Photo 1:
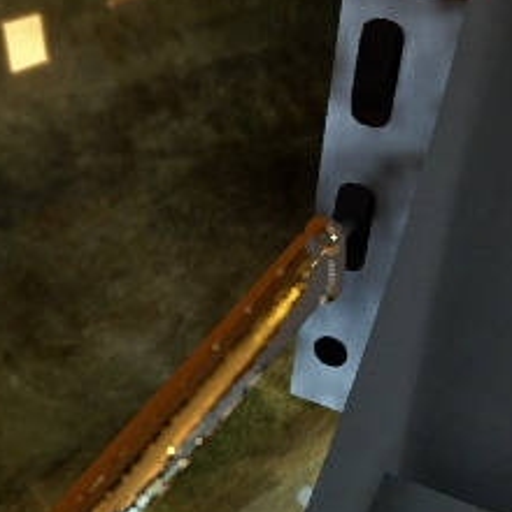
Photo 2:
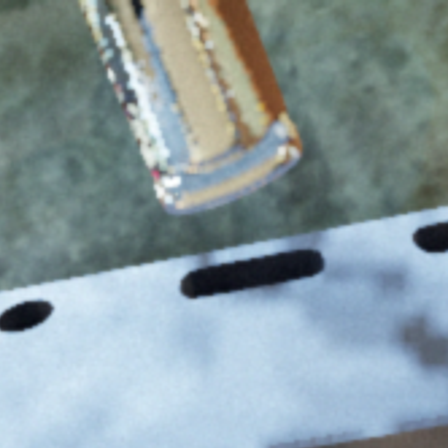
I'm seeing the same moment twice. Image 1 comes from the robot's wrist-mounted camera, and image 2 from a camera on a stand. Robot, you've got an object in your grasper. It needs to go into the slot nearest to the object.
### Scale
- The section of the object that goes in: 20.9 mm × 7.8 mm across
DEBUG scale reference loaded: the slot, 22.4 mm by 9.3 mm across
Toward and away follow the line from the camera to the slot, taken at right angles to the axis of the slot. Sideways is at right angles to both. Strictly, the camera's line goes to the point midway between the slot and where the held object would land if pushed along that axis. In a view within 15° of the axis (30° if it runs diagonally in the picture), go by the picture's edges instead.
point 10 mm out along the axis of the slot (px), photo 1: (335, 246)
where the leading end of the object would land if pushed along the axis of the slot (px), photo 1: (352, 227)
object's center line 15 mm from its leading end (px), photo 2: (196, 87)
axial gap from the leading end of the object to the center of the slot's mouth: 12.5 mm
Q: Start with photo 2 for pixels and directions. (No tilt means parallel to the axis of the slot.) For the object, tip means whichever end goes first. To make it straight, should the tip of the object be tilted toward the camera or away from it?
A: The tip should be tilted 6.1° away from the camera.
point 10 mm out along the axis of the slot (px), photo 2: (240, 210)
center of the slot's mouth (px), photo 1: (350, 228)
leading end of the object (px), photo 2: (239, 194)
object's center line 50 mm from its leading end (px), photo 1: (183, 424)
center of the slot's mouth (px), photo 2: (251, 272)
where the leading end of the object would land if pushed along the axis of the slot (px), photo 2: (252, 273)
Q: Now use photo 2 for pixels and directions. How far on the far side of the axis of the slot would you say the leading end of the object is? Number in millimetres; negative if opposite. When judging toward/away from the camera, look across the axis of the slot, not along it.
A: -0.3
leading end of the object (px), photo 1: (332, 250)
